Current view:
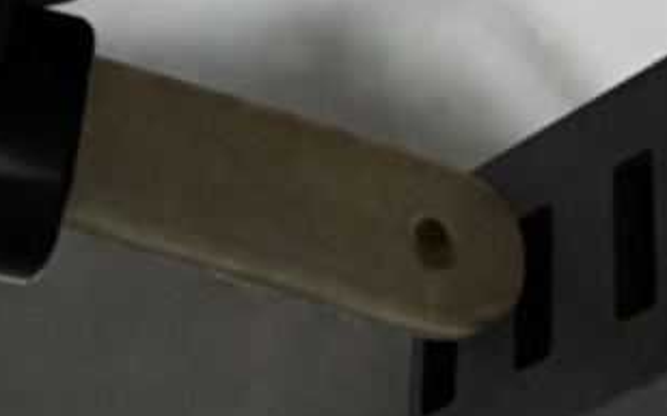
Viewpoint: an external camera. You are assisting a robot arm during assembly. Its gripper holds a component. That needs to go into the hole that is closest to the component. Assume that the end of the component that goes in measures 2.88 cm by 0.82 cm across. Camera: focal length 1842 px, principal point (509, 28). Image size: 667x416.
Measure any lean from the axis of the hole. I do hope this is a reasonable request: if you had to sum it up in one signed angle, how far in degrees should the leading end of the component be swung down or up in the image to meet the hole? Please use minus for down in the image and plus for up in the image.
-9°
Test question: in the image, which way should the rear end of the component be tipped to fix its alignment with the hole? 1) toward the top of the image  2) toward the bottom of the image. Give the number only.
1
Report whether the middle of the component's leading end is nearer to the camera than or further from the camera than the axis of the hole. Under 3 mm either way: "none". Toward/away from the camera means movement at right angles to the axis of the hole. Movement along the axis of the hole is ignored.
none
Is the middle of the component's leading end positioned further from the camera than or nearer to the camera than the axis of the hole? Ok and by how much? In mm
0.2 mm nearer
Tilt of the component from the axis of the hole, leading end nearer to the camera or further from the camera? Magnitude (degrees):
7 degrees nearer
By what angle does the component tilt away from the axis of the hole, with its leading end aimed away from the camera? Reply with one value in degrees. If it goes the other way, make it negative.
-7
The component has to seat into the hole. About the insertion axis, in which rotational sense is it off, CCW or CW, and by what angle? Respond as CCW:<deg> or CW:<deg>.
CW:4
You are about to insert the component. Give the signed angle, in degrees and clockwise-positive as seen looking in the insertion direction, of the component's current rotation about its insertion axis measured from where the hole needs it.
+4°
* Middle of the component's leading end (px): (514, 274)
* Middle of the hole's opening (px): (533, 285)
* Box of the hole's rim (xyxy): [513, 200, 552, 374]
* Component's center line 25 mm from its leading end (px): (382, 234)
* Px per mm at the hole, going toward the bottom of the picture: 6.0
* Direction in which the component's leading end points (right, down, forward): [0.84, 0.31, 0.44]
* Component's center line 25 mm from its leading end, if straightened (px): (399, 216)
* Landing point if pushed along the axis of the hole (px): (534, 284)
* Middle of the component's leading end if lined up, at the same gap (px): (513, 275)
